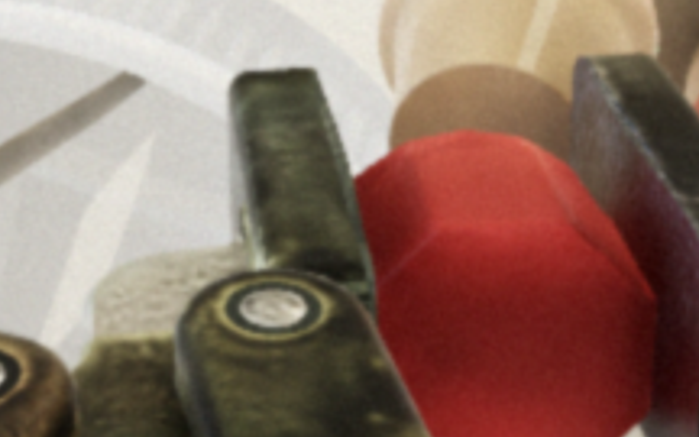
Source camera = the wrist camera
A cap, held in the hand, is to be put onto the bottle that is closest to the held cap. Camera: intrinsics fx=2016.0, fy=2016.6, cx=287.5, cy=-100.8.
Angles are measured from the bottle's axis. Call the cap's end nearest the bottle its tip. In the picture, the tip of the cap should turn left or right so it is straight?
right

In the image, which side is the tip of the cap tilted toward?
Left

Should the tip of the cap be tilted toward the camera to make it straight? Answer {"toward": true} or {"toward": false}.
{"toward": true}

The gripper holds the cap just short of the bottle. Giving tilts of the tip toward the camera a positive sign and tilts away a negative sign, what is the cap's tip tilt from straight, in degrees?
-10.1°
